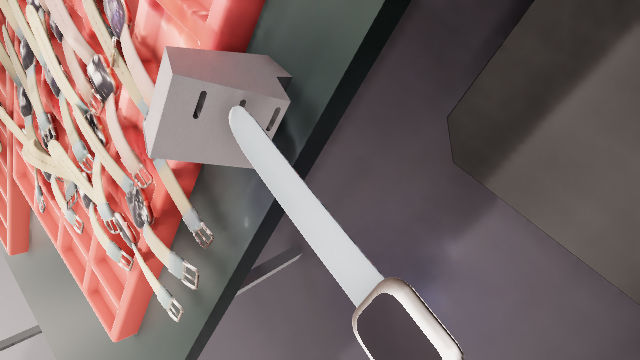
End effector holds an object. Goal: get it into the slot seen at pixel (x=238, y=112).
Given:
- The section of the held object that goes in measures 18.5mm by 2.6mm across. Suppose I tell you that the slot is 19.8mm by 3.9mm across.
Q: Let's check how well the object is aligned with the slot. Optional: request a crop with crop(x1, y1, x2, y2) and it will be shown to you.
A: crop(140, 60, 290, 210)
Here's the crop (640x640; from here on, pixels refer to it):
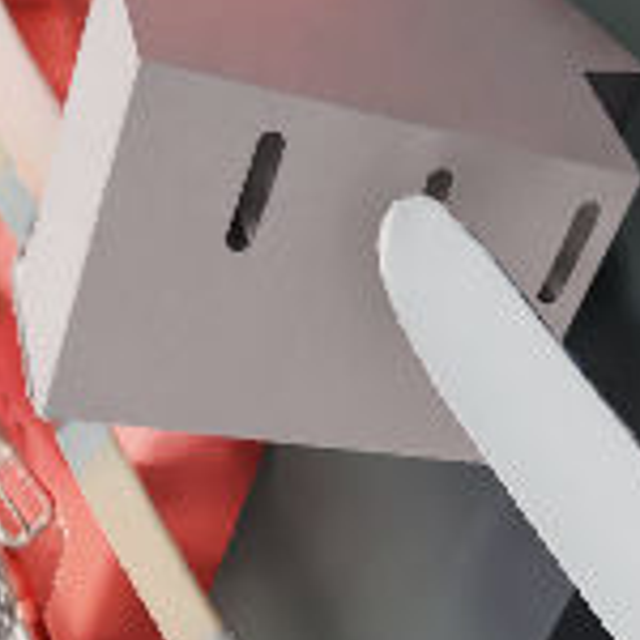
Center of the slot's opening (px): [422, 225]
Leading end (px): [390, 219]
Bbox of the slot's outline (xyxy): [391, 168, 452, 280]
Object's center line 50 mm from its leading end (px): [564, 454]
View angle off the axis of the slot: 38°
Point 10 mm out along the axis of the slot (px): [439, 266]
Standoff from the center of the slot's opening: 6.8 mm
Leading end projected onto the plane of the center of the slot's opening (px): [379, 191]
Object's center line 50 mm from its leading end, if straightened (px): [489, 464]

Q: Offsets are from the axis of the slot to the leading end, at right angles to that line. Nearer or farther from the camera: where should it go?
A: farther

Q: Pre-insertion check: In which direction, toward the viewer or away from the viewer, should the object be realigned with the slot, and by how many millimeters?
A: Away from the viewer, 8.1 mm

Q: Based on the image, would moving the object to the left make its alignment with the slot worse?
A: Yes

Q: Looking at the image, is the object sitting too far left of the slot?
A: Yes

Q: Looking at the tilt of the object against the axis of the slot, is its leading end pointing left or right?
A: Left

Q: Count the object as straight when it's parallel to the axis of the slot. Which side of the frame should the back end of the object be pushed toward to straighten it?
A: Left
